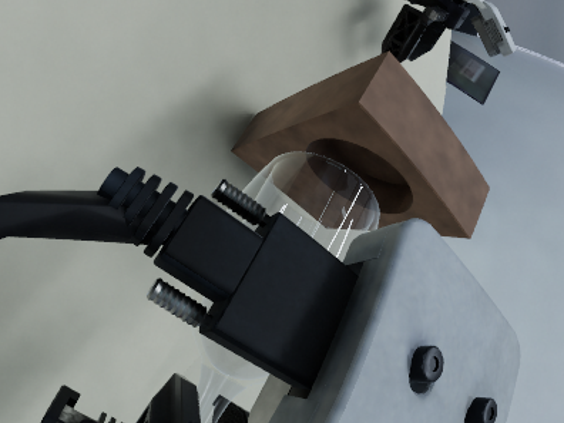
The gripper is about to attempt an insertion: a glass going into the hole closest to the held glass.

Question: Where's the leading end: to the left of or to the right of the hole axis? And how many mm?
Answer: 12.0 mm left
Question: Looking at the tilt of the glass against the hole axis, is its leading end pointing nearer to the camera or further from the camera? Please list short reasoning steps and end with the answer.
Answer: If it were straight, the glass would be seen about 67° from end-on
It's seen about 57° from end-on
Its back end leans 67 - 57 = 10° nearer to the camera, so its leading end points further from the camera
Answer: further
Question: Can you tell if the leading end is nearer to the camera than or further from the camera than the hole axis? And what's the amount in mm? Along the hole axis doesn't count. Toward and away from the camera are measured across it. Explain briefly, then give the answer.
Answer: Leading end at (322, 194), hole at (358, 178)
Gap along the axis ≈ 34.3 mm
Pushed straight in, it lands at (352, 142)
Its miss has a component of 28.7 px nearer to the camera
Scale that way ≈ 0.87 px/mm
Offset = 28.7 / 0.87 = 33.0 mm
Answer: 33.0 mm nearer
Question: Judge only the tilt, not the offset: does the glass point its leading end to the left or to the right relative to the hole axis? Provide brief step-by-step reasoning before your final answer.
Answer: Leading end at (322, 194)
50 mm back along its center line: (275, 281)
If it were straight, that would be at (271, 284)
The difference has a component of 3.1 px to the right
At about 2.27 px/mm, that's 3.1 / 2.27 = 1.4 mm
Its back end leans asin(1.4 / 50) = 2° that way, so its leading end points to the left
Answer: left
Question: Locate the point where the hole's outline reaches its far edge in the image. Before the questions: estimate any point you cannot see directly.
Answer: (345, 198)
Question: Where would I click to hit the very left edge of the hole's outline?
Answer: (306, 149)
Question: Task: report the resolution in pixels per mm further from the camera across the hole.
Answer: 0.8
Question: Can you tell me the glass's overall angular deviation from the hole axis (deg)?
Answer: 10
